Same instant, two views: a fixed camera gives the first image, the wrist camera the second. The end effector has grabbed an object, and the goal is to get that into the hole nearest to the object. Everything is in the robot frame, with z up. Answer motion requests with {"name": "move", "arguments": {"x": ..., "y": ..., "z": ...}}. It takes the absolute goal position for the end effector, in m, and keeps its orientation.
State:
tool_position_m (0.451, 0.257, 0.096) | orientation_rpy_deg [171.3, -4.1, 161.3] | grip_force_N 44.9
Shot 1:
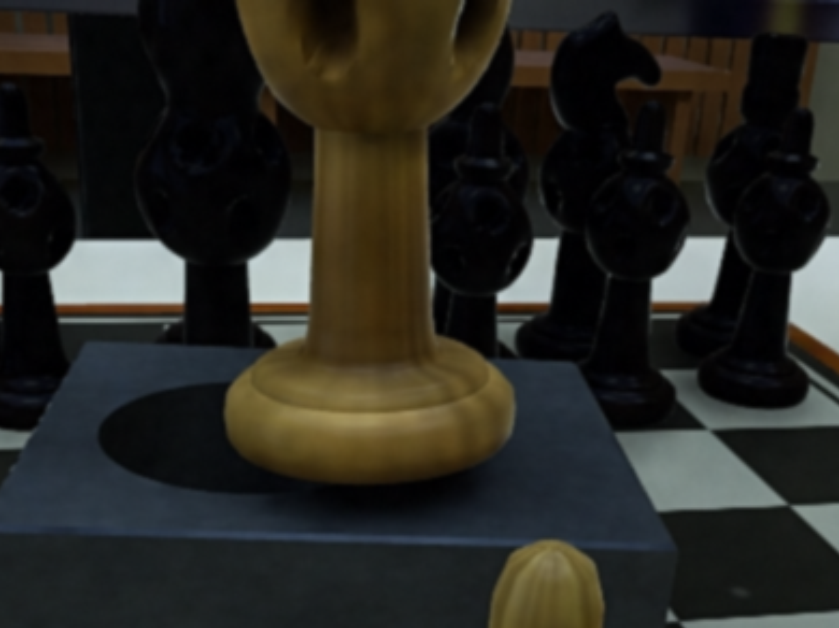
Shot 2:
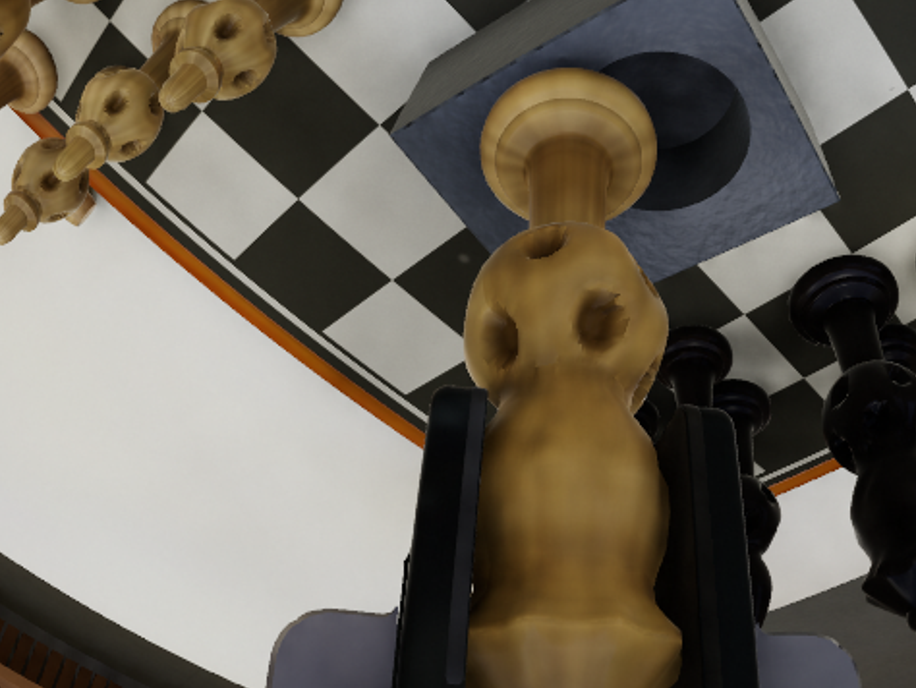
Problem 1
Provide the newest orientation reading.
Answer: [171.3, -4.1, 161.3]
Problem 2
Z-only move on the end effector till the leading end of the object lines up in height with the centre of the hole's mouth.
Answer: {"name": "move", "arguments": {"x": 0.451, "y": 0.257, "z": 0.091}}
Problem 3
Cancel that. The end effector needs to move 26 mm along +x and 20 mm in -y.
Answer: {"name": "move", "arguments": {"x": 0.477, "y": 0.237, "z": 0.096}}
